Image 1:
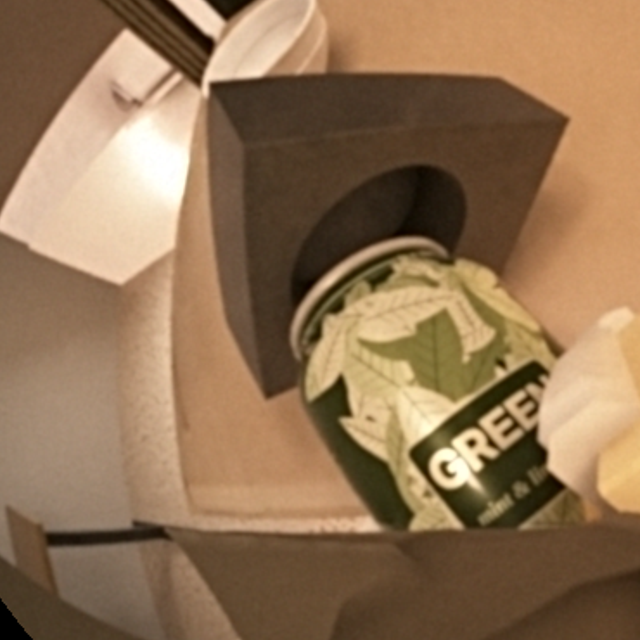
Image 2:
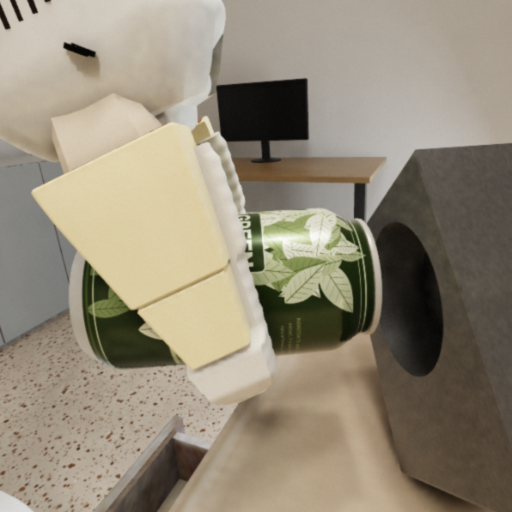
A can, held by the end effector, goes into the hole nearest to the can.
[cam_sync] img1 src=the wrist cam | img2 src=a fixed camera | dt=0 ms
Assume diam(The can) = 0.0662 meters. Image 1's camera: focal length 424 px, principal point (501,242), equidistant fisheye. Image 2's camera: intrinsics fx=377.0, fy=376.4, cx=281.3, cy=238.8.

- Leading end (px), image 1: (373,308)
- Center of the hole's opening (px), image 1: (386,257)
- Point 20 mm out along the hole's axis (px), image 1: (422,298)
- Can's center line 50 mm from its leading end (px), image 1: (478,443)
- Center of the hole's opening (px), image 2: (400,297)
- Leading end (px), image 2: (362,275)
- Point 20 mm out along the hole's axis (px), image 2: (358,302)
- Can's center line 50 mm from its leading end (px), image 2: (257,283)
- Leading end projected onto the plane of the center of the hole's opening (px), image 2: (390,272)
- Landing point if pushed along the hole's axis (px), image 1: (350,278)

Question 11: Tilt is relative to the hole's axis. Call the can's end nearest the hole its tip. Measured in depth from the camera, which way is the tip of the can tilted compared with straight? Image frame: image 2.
Toward the camera

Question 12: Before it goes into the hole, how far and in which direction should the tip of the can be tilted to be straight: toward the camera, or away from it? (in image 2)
3° away from the camera

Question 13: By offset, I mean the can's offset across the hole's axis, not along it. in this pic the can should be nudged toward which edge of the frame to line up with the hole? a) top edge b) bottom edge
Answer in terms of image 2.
b

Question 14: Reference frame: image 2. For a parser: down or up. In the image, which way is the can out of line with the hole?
up

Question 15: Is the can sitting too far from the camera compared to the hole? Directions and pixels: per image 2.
Yes

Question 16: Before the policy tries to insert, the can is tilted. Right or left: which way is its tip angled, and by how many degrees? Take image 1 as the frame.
Right, 3 degrees
